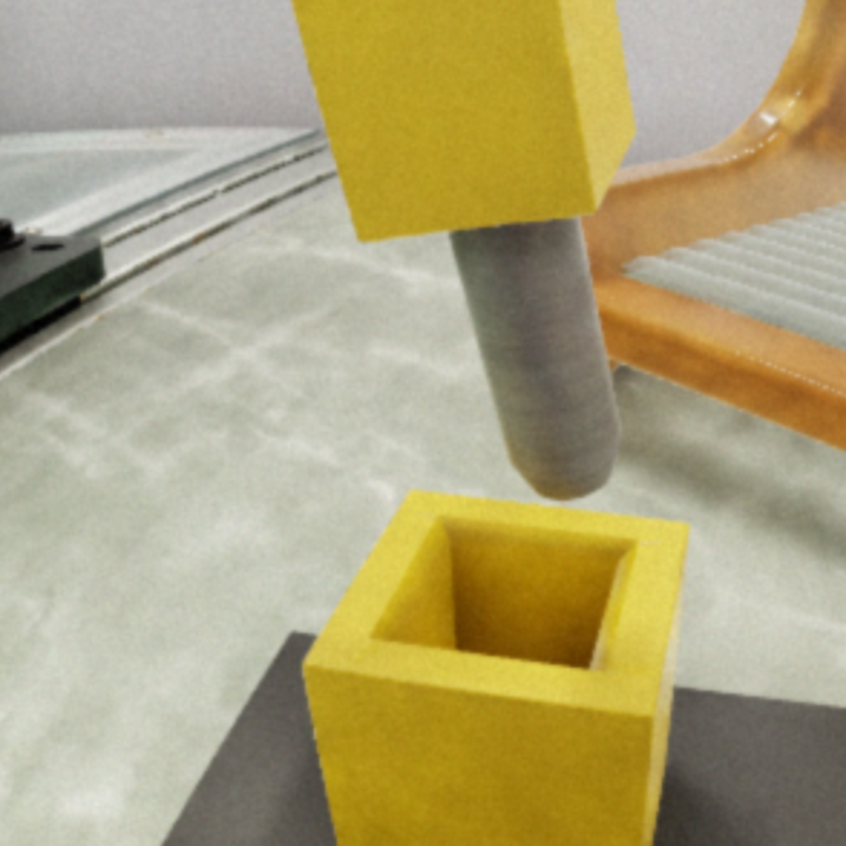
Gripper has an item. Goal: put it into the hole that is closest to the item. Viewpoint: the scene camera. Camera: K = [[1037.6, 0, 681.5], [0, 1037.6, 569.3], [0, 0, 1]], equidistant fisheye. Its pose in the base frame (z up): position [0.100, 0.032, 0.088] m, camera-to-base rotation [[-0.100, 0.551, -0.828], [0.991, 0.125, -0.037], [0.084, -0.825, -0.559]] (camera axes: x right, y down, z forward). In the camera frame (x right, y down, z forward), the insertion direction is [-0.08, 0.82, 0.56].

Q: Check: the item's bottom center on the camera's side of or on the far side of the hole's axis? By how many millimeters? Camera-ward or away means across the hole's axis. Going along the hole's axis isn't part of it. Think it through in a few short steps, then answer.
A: Bottom at (572, 478), hole at (512, 585)
Gap along the axis ≈ 11.9 mm
Pushed straight in, it lands at (568, 614)
Its miss has a component of 28.7 px towards the camera
Scale that way ≈ 7.55 px/mm
Offset = 28.7 / 7.55 = 3.8 mm
Answer: Camera's side, 3.8 mm
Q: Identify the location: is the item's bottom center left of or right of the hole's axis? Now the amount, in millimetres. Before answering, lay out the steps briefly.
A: Bottom at (572, 478), hole at (512, 585)
Gap along the axis ≈ 11.9 mm
Pushed straight in, it lands at (568, 614)
Its miss has a component of 56.4 px right
Scale that way ≈ 12.78 px/mm
Offset = 56.4 / 12.78 = 4.4 mm
Answer: Right, 4.4 mm
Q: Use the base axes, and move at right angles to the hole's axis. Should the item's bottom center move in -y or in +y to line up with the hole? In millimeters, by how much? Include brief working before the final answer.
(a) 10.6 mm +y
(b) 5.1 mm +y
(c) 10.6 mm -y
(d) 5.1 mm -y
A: Move right ≈ -4.4 mm, along [-0.21, 0.98, 0.00]
Move away from the camera ≈ 3.8 mm, along [-0.98, -0.21, 0.00]
y: -4.4 × 0.98 + 3.8 × -0.21 = -5.1 mm
Answer: d
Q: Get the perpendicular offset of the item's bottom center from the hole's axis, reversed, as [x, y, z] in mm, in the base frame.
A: [-2.8, -5.1, 0.0]
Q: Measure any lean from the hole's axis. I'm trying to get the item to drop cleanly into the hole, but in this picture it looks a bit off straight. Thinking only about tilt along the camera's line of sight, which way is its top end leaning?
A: Toward the camera
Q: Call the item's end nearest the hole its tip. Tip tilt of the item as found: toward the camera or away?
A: As found, the tip is tilted 6° away from the camera.
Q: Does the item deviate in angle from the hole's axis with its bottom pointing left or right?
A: Right
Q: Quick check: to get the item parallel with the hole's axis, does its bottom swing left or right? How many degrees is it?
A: Left, 13 degrees
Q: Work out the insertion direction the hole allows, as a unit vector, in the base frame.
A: [0.00, 0.00, -1.00]
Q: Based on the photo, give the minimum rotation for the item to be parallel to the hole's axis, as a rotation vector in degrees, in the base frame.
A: [-11, -8, 0]
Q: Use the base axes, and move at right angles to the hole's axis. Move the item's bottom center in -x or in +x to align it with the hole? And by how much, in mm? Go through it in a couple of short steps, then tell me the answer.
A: Move right ≈ -4.4 mm, along [-0.21, 0.98, 0.00]
Move away from the camera ≈ 3.8 mm, along [-0.98, -0.21, 0.00]
x: -4.4 × -0.21 + 3.8 × -0.98 = -2.8 mm
Answer: -x, 2.8 mm
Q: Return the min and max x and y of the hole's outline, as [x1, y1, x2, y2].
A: [377, 518, 632, 666]
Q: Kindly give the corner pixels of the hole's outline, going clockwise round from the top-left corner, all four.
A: (442, 518), (632, 542), (599, 666), (377, 634)
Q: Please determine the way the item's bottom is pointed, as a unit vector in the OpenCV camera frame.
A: [0.13, 0.75, 0.65]
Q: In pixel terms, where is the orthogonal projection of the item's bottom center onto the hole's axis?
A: (512, 452)
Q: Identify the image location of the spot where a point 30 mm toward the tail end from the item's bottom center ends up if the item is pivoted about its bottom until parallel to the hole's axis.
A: (594, 41)
